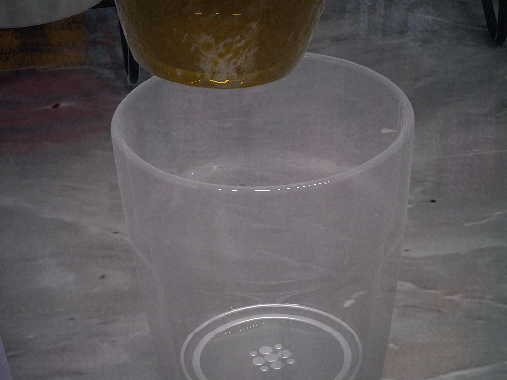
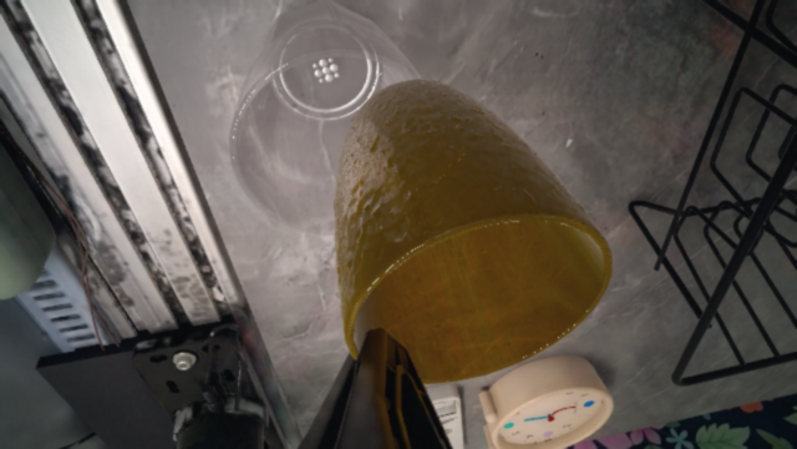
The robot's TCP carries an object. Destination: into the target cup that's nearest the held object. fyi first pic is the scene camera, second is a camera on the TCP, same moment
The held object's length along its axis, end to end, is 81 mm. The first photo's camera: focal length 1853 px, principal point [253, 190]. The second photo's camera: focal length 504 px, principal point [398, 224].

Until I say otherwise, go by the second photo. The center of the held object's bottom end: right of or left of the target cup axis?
right

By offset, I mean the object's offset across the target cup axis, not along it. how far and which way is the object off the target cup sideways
27.3 mm right

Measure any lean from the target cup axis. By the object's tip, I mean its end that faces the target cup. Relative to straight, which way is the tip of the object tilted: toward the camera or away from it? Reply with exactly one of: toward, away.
toward

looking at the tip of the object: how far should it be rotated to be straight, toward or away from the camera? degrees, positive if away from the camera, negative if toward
+5.9°

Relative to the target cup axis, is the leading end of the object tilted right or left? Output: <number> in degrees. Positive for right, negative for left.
-0.7

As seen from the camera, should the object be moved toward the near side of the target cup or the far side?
far

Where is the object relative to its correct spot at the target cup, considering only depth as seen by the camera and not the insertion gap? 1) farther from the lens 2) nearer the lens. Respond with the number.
2

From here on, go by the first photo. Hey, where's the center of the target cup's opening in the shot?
[262, 115]

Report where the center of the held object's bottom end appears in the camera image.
[215, 56]

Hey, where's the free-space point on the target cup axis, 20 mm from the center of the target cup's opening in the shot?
[259, 49]

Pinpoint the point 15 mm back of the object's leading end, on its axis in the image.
[218, 6]

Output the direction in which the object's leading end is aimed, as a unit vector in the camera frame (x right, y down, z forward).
[-0.06, 0.89, 0.45]

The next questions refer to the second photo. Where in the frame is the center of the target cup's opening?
[341, 155]

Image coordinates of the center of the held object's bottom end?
[410, 136]

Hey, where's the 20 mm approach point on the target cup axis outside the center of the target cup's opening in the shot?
[347, 185]

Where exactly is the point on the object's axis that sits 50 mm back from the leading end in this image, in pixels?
[448, 231]

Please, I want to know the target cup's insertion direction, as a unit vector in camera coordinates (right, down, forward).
[-0.18, -0.63, 0.75]

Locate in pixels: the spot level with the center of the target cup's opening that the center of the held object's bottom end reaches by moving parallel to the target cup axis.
[407, 127]

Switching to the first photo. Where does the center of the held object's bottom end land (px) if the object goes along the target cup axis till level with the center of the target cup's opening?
[217, 77]

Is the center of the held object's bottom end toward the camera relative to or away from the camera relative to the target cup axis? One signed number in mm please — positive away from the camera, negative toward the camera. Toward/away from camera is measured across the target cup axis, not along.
24.7

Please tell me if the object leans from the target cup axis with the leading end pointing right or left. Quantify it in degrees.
left, 5.4°
